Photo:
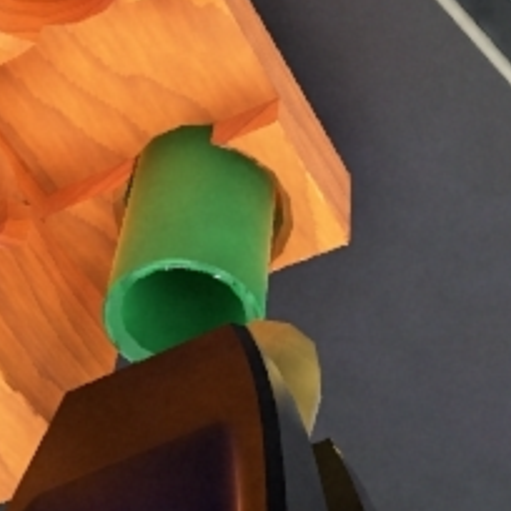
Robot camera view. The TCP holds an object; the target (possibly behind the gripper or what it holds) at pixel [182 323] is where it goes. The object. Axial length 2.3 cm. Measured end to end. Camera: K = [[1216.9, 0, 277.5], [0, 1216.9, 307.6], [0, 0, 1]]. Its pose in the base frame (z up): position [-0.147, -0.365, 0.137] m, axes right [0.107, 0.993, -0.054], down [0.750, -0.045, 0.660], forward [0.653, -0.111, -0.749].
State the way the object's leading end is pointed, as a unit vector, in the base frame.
[-0.10, 0.20, -0.98]
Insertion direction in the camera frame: [0.05, -0.66, 0.75]

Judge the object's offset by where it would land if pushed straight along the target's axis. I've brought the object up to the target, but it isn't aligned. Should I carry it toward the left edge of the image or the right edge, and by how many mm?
The left edge, 10.2 mm

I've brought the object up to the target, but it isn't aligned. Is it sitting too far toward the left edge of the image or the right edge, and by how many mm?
The right edge, 10.2 mm

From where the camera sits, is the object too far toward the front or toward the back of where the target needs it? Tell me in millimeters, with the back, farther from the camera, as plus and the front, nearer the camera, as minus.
-6.9 mm

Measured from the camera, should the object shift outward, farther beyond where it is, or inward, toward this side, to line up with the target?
Outward
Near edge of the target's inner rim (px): (187, 270)
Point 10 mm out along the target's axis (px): (171, 387)

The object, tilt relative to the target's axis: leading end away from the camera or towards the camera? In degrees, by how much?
Towards, 8°

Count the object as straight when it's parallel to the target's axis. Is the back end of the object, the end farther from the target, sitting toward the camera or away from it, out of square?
Away from it

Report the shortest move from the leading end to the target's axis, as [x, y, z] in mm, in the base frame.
[4.4, -11.5, 0.0]
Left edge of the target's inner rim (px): (112, 315)
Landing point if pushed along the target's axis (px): (280, 288)
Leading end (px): (276, 345)

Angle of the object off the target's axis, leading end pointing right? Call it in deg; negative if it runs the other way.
10

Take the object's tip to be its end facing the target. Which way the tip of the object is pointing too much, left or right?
It points too much to the right.

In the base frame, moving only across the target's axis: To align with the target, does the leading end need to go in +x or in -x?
+x
